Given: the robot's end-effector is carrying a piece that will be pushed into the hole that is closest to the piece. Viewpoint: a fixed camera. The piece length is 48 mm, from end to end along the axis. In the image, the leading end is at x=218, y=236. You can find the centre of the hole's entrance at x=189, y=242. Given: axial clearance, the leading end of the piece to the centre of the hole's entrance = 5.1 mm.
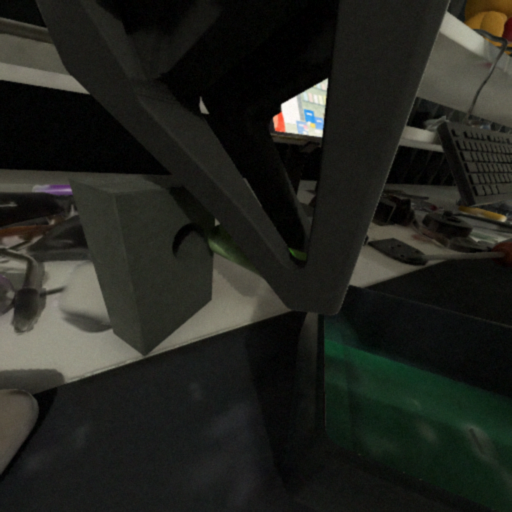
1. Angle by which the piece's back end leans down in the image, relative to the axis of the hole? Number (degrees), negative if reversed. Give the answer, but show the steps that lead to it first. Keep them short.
Leading end at x=218, y=236
10 mm back along its center line: x=234, y=243
If it were straight, that would be at x=237, y=243
The difference has a component of 1.6 px down in the image
At about 2.45 px/mm, that's 1.6 / 2.45 = 0.7 mm
Its back end leans asin(0.7 / 10) = 4° that way, so its leading end points up in the image
So: 4
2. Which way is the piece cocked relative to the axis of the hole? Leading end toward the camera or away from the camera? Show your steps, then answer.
Leading end at x=218, y=236
10 mm back along its center line: x=234, y=243
If it were straight, that would be at x=237, y=243
The difference has a component of 2.6 px toward the camera
At about 1.13 px/mm, that's 2.6 / 1.13 = 2.3 mm
Its back end leans asin(2.3 / 10) = 13° that way, so its leading end points away from the camera
So: Away
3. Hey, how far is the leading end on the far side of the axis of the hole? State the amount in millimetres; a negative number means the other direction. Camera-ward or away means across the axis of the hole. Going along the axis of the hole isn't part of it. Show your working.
Leading end at x=218, y=236, hole at x=189, y=242
Gap along the axis ≈ 5.1 mm
Pushed straight in, it lands at x=208, y=232
Its miss has a component of 14.3 px away from the camera
Scale that way ≈ 1.51 px/mm
Offset = 14.3 / 1.51 = 9.5 mm
So: 9.5
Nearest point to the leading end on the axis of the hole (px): x=199, y=246
